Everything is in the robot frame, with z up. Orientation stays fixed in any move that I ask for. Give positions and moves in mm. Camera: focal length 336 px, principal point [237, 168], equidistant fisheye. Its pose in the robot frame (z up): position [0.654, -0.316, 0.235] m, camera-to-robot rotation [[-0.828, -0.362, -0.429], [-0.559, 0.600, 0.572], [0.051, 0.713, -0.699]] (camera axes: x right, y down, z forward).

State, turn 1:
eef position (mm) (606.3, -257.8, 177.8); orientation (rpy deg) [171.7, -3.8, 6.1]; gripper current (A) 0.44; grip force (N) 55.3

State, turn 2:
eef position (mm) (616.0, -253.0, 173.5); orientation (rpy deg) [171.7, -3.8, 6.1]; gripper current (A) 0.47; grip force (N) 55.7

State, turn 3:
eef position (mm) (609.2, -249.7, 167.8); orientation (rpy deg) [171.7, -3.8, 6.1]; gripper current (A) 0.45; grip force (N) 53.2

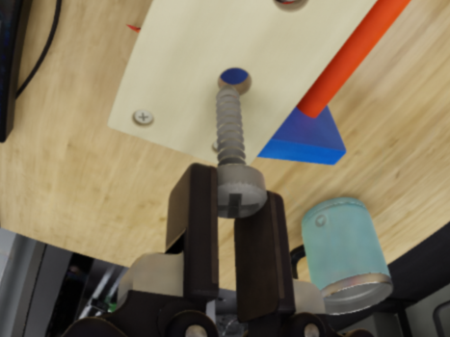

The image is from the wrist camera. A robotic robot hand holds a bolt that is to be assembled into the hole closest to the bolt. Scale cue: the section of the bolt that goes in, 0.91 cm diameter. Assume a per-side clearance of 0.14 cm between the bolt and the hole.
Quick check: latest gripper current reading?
0.45 A
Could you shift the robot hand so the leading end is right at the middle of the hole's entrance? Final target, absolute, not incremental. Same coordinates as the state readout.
(607.7, -252.8, 165.0)
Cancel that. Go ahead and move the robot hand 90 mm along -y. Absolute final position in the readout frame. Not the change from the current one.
(609.2, -339.7, 167.8)
